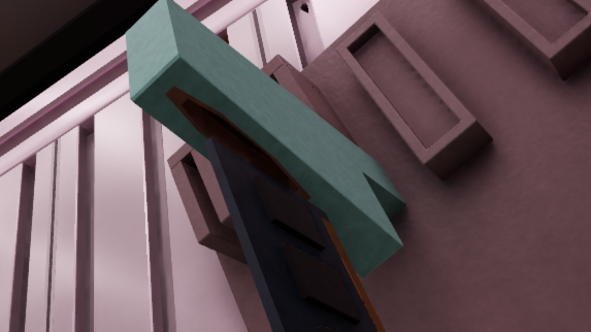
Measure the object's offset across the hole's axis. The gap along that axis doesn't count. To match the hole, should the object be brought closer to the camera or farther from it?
Farther

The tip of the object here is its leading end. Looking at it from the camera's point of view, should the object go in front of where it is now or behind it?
behind

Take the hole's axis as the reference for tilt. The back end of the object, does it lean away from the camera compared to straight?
Yes

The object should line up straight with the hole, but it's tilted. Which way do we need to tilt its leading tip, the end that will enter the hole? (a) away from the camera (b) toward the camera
a

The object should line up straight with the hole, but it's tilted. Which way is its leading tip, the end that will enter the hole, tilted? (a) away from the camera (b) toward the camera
b

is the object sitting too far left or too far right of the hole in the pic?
too far right

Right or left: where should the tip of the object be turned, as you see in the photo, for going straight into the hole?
right
